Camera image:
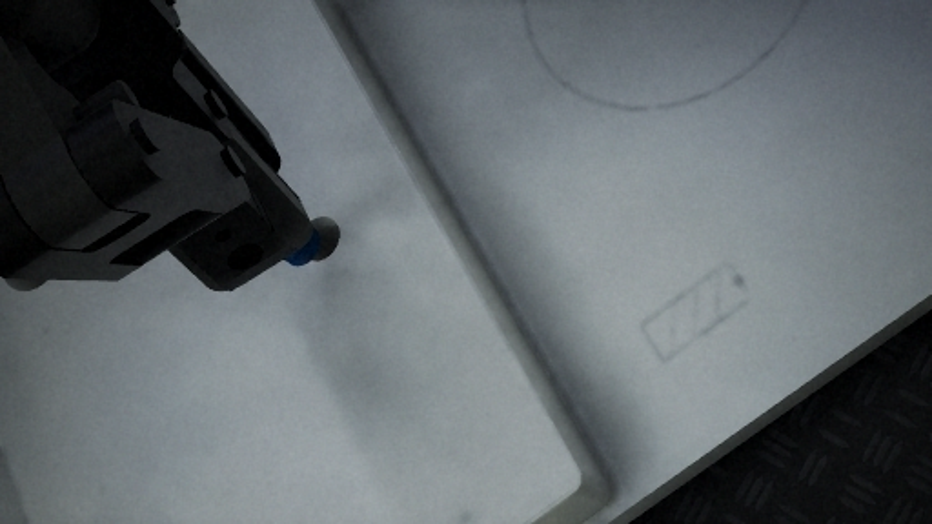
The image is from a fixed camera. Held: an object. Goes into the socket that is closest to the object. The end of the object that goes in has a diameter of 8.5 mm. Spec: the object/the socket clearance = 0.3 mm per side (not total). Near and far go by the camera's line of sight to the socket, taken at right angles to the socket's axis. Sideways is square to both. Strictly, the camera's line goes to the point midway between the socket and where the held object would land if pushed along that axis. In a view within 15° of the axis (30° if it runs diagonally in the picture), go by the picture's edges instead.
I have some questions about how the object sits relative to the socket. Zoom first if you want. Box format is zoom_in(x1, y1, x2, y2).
zoom_in(230, 160, 420, 350)
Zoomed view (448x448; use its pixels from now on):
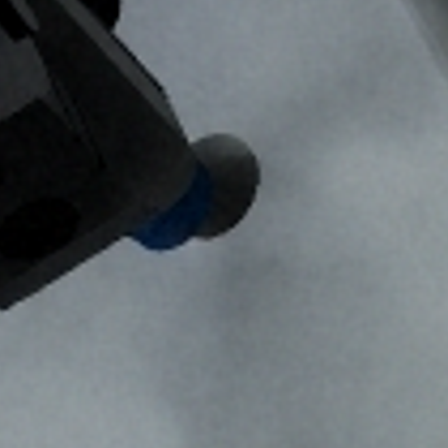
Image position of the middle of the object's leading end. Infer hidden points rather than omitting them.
[172, 204]
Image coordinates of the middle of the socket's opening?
[211, 185]
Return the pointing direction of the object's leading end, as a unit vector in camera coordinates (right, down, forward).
[0.46, 0.38, 0.80]
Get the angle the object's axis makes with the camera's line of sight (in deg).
41 degrees
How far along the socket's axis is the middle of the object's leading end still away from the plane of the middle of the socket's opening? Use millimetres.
7 mm
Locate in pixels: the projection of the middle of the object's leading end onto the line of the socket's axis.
[165, 158]
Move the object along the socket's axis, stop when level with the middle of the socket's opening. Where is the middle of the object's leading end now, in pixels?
[217, 231]
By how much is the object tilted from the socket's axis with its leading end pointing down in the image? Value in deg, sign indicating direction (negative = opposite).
4
